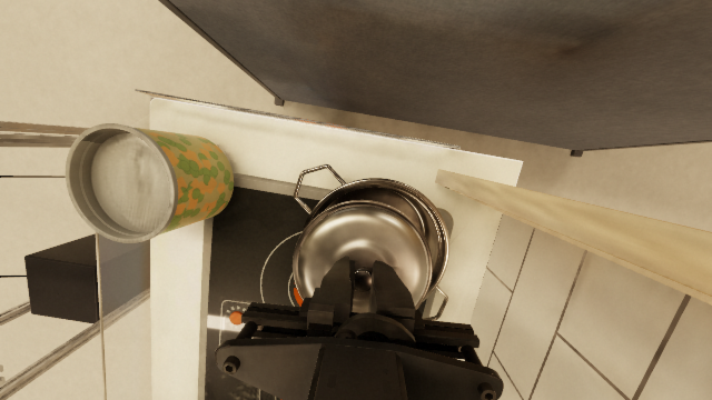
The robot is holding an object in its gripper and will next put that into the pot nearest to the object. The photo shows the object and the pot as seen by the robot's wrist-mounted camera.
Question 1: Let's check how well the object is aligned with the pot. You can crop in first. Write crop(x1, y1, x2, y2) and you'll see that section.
crop(220, 90, 530, 400)
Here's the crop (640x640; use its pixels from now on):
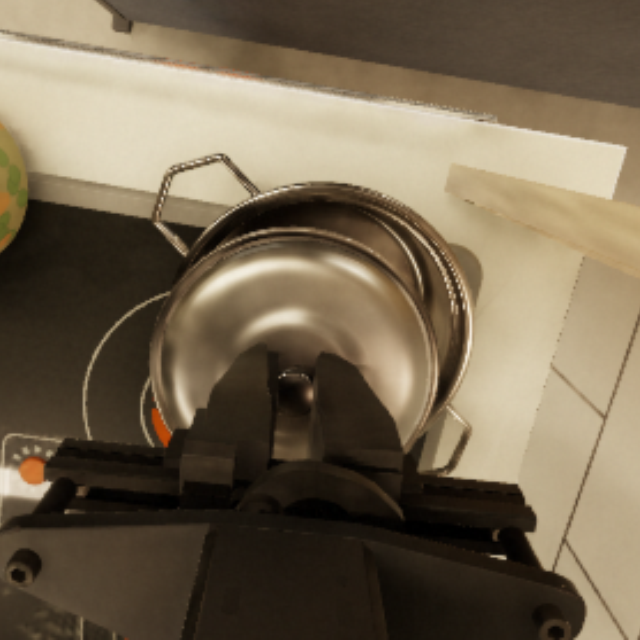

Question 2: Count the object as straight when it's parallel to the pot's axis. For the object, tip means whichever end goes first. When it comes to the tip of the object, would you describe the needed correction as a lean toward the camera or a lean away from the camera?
Toward

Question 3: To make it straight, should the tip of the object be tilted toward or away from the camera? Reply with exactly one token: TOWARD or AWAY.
TOWARD

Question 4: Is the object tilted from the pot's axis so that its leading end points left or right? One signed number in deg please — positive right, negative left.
0

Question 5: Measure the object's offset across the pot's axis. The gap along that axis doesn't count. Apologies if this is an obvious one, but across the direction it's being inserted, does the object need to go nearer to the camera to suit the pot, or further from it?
nearer

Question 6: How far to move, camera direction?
8.0 mm toward the camera.
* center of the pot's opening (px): [319, 335]
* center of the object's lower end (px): [293, 368]
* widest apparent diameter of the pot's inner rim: 289 px
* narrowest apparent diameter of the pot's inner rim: 268 px
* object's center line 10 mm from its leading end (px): [293, 382]
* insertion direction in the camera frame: [0.02, -0.20, 0.98]
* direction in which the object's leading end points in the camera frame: [0.03, -0.14, 0.99]
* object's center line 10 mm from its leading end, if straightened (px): [293, 384]
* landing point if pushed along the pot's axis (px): [293, 360]
